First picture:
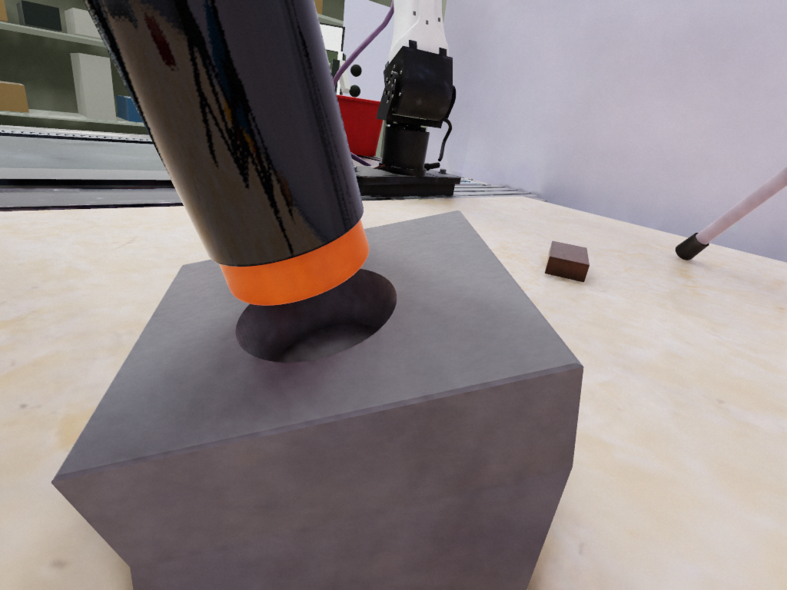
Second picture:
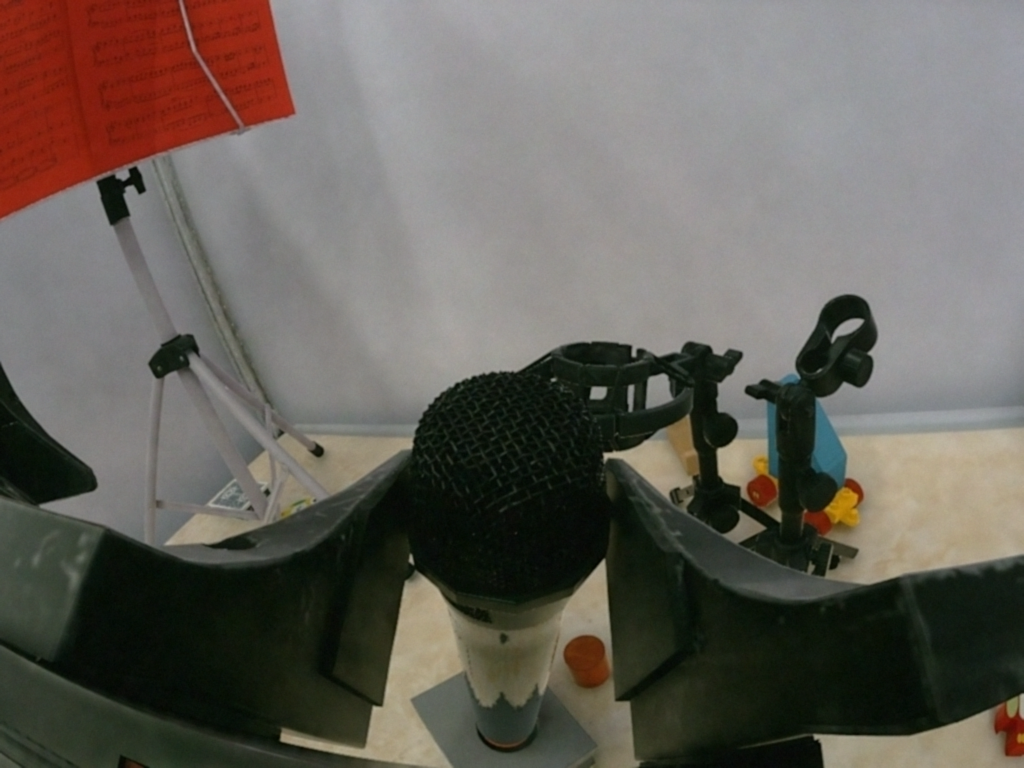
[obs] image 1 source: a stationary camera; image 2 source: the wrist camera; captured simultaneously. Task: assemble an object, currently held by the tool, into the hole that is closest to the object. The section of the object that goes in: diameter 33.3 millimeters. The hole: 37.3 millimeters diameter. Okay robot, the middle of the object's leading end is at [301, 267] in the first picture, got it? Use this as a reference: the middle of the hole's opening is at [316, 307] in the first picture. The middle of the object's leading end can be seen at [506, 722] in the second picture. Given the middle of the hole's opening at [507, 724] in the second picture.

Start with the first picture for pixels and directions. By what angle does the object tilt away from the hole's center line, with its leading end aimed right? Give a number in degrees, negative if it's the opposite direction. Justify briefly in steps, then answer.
Leading end at [301, 267]
30 mm back along its center line: [252, 128]
If it were straight, that would be at [259, 126]
The difference has a component of 7.3 px left
At about 5.52 px/mm, that's 7.3 / 5.52 = 1.3 mm
Its back end leans asin(1.3 / 30) = 2° that way, so its leading end points right
Answer: 2

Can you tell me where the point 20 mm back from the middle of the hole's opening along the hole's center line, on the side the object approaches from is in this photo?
[293, 228]

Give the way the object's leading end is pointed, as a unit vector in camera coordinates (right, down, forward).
[0.20, 0.83, 0.51]

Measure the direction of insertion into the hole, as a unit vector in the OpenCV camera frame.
[0.15, 0.84, 0.53]

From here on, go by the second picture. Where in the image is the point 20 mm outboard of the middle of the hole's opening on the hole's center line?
[507, 714]

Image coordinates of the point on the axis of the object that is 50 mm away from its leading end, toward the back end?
[506, 699]

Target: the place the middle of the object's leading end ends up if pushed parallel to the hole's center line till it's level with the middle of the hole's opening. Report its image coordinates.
[506, 726]

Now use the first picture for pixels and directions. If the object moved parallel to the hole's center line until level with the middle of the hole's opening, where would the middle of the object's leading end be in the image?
[312, 305]

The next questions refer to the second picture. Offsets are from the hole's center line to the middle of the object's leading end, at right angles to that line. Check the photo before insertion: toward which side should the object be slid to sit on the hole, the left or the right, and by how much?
The right, 0.8 mm

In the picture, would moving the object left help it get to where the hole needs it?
No
